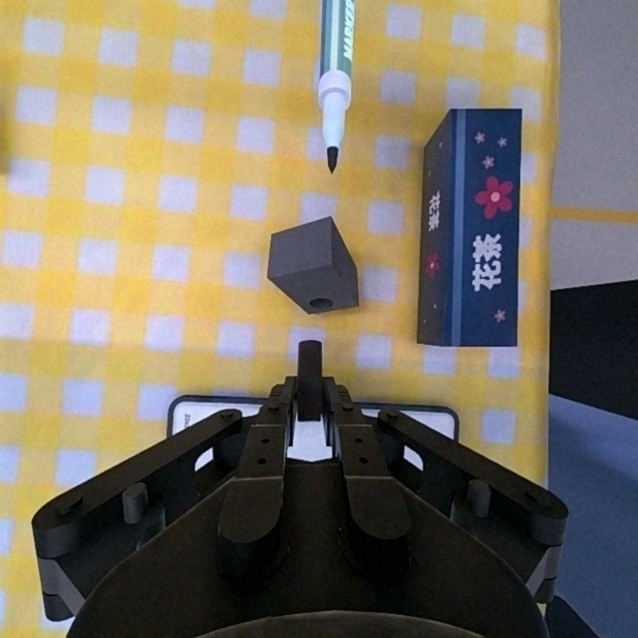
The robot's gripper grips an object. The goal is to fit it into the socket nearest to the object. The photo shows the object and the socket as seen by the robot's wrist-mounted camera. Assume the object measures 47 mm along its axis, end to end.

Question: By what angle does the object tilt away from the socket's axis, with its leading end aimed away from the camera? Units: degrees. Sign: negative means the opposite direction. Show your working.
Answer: If it were straight, the object would be seen about 73° from end-on
It's seen about 68° from end-on
Its rear end leans 73 - 68 = 5° toward the camera, so its leading end points away from the camera
Final answer: 5
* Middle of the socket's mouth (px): (321, 303)
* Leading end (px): (310, 343)
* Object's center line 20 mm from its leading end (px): (309, 373)
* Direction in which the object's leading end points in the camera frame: [-0.01, -0.89, 0.46]
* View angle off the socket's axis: 64°
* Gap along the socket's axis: 27.9 mm
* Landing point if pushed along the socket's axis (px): (311, 304)
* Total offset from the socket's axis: 7.1 mm
